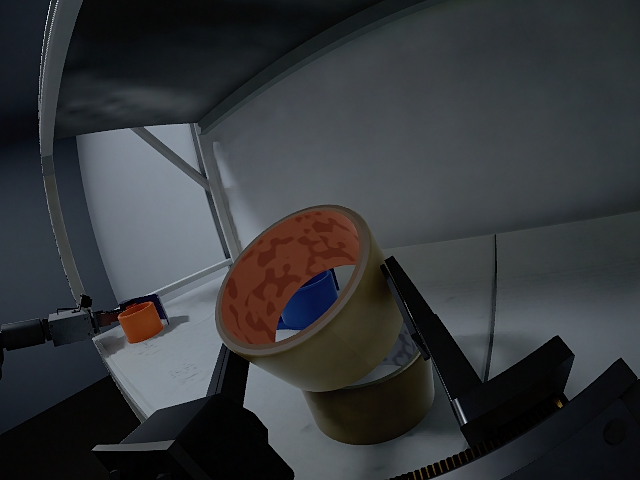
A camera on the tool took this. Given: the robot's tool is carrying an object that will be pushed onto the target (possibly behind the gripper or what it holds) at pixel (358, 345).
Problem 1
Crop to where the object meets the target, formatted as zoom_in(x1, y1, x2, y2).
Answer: zoom_in(220, 160, 510, 450)
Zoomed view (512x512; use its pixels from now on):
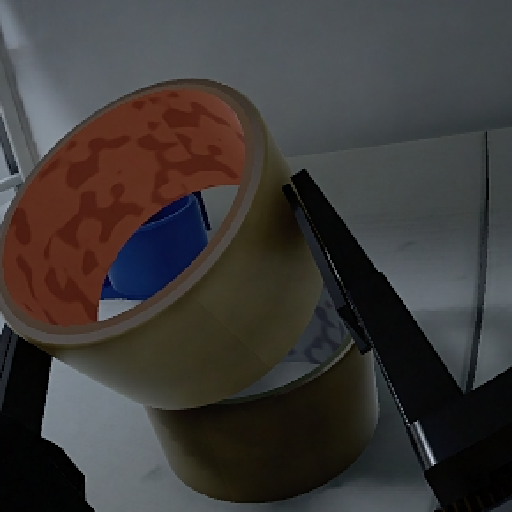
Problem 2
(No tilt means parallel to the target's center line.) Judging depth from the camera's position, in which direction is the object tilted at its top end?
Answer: Toward the camera's position
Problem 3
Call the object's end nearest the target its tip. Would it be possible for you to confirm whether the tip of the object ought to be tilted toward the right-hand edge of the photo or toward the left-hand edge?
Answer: It ought to be tilted toward the left-hand edge.
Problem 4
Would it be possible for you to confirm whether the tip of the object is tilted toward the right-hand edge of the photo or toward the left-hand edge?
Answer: It is tilted toward the right-hand edge.
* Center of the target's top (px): [243, 326]
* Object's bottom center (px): [194, 279]
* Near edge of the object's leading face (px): [247, 389]
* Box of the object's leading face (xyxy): [85, 173, 326, 410]
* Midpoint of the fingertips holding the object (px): [154, 278]
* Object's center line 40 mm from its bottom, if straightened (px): [158, 162]
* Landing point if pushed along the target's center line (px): [213, 341]
